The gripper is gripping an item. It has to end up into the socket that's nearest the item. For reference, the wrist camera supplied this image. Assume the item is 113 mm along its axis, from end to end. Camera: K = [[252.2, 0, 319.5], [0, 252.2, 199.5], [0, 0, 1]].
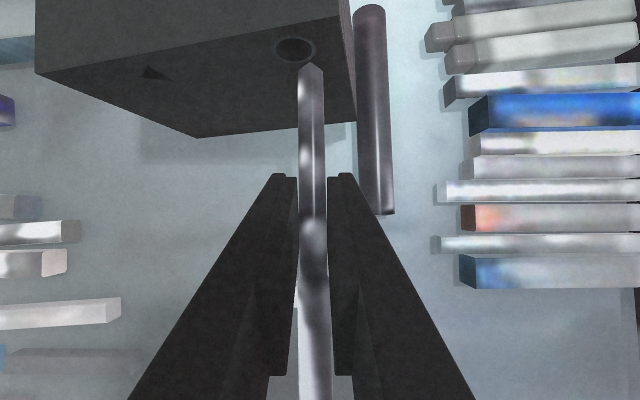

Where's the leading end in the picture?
(310, 63)
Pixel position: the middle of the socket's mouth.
(293, 50)
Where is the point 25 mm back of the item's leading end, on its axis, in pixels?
(311, 141)
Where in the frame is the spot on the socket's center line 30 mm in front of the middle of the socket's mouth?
(297, 145)
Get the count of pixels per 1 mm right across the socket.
3.2
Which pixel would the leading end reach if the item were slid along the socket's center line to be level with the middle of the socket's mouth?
(309, 51)
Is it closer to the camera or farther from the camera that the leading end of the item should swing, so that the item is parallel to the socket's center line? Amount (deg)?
0 degrees
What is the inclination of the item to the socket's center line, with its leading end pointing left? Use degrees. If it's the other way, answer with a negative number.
-1
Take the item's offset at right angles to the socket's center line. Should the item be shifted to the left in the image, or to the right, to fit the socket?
It should be shifted to the left.
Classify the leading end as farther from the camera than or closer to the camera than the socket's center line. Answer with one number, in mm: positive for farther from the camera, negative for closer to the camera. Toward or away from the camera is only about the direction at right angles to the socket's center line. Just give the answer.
+1
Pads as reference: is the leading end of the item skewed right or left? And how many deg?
0 degrees
